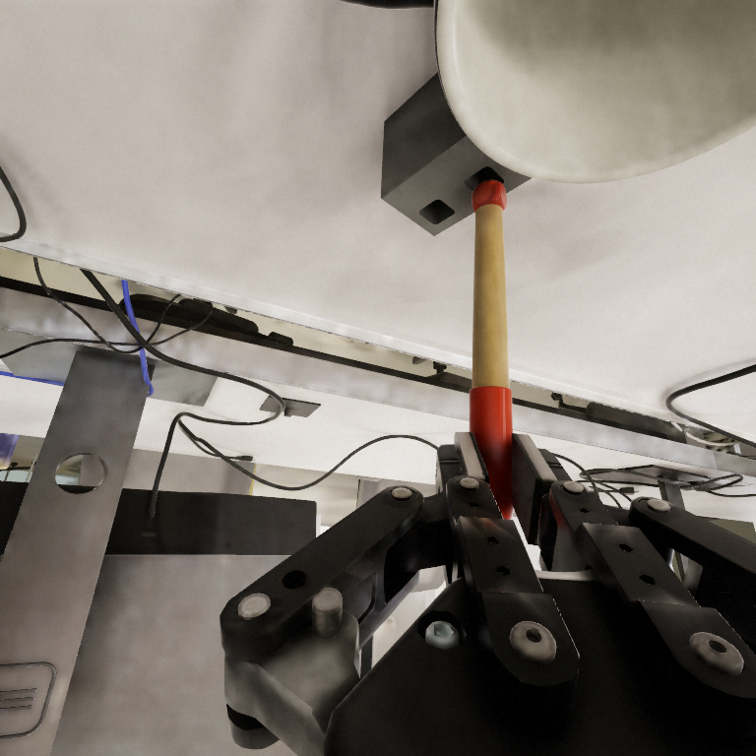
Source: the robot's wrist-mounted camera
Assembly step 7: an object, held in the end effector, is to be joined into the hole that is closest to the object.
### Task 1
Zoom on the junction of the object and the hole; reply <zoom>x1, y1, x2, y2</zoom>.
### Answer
<zoom>420, 130, 580, 290</zoom>
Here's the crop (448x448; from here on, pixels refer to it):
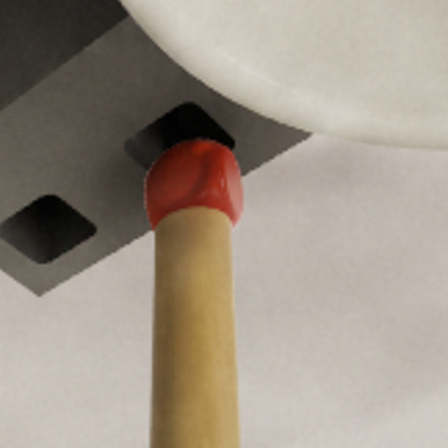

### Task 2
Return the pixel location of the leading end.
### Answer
(194, 156)

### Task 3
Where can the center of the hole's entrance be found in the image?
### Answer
(179, 145)

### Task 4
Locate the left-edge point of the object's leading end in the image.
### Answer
(154, 161)

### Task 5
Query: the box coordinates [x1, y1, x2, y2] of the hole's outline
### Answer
[117, 97, 240, 190]

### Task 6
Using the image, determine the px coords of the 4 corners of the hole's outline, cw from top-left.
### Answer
(117, 145), (190, 97), (240, 145), (168, 190)

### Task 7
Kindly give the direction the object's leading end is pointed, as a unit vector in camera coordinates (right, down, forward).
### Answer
[0.05, -0.98, 0.21]

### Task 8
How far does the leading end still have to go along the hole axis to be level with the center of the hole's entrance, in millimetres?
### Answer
2.4 mm

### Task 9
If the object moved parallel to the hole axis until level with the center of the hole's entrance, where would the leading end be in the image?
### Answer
(193, 143)

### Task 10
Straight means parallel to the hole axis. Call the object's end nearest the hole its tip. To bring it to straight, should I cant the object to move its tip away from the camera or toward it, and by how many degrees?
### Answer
Tip away from the camera, 8°

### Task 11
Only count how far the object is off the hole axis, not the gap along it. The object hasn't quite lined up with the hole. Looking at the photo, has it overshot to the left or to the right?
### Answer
It has overshot to the right.

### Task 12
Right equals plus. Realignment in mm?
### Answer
-2.0 mm

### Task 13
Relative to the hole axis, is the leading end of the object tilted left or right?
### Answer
Right

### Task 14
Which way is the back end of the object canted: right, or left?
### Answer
It's canted left.

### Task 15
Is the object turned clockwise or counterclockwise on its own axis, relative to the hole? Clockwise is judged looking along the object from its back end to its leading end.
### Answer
Clockwise

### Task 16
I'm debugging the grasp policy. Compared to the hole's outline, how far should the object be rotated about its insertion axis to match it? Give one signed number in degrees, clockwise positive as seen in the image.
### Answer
-14°

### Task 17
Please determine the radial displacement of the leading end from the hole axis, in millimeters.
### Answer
2.0 mm
